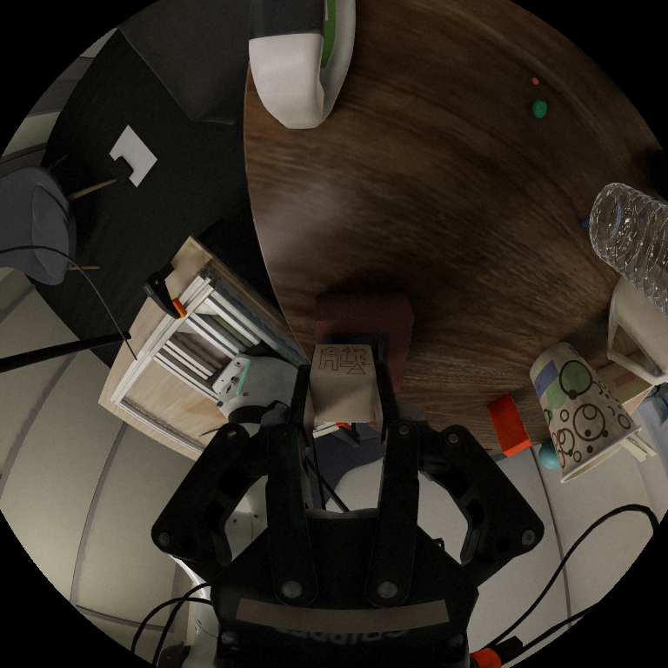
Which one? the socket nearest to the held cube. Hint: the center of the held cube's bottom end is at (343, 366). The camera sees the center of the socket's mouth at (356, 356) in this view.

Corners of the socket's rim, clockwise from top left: (328, 337), (384, 335), (380, 372), (332, 374)
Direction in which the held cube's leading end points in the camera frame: [0.03, -0.44, 0.90]
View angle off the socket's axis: 45.6°
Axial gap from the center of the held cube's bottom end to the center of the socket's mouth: 10 mm
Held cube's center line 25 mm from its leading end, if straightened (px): (343, 402)
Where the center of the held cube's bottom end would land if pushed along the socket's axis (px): (342, 354)

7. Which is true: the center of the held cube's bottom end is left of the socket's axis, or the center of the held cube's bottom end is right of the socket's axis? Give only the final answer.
Left

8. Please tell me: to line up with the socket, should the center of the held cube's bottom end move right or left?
Right

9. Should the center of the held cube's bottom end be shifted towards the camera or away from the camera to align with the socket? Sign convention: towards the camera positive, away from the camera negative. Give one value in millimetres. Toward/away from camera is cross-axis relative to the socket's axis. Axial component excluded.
-2

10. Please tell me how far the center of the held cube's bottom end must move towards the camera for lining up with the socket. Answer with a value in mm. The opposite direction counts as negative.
-2

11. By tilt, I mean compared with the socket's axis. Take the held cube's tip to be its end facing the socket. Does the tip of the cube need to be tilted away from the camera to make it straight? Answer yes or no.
no

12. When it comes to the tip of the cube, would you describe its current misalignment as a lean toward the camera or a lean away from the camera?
Away
